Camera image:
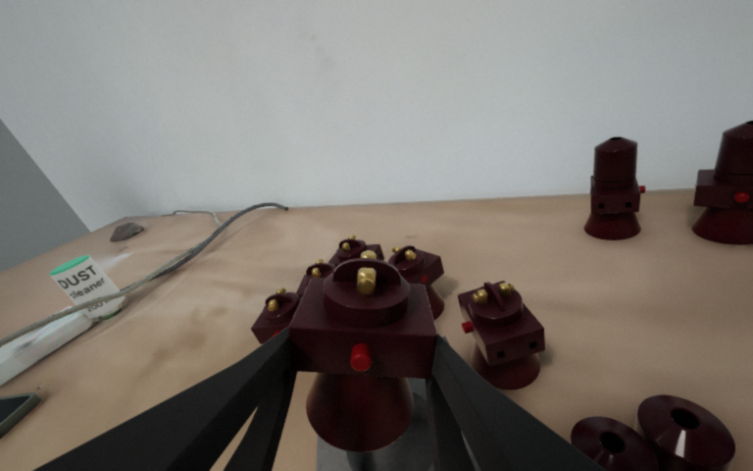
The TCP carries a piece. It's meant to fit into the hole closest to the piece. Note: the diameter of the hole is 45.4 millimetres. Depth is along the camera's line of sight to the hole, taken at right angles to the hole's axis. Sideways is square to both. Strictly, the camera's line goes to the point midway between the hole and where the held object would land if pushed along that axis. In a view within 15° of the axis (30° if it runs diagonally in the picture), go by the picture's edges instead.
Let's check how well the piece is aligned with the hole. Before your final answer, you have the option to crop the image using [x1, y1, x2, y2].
[130, 121, 480, 471]
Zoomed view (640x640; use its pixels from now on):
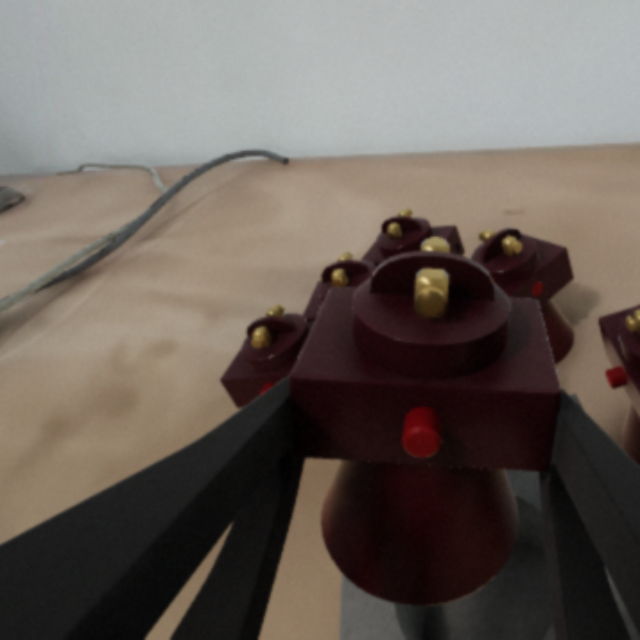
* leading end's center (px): (420, 509)
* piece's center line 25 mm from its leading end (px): (425, 420)
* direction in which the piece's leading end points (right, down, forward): [-0.06, 0.94, 0.35]
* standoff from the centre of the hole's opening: 33.8 mm
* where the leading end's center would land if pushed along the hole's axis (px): (462, 593)
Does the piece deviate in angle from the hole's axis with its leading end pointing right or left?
left
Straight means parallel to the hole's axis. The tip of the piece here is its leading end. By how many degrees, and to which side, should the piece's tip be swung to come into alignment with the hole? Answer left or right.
21 degrees, right
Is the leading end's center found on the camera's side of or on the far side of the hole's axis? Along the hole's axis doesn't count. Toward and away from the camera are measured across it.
camera's side
